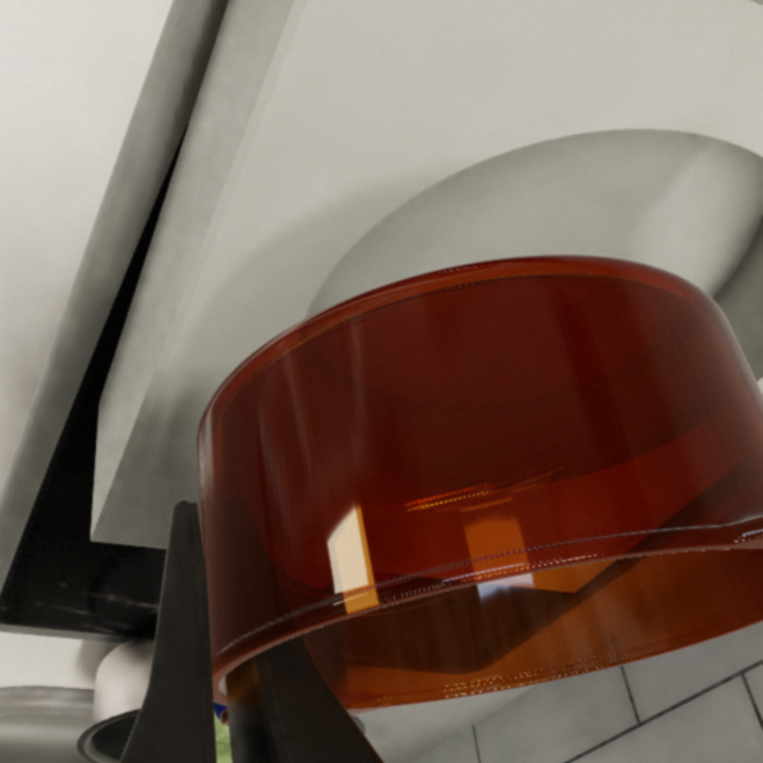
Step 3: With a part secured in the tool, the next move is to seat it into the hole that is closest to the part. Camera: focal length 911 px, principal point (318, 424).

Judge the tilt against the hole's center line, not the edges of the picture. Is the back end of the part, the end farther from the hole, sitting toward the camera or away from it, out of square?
Away from it
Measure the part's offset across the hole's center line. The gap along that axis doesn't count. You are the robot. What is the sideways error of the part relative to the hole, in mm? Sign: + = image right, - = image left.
-16.7 mm
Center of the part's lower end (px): (453, 401)
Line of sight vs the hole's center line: 52°
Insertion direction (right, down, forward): [-0.09, -0.80, 0.60]
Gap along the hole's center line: 8.5 mm
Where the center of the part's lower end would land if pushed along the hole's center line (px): (444, 360)
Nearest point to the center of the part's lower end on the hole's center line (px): (564, 390)
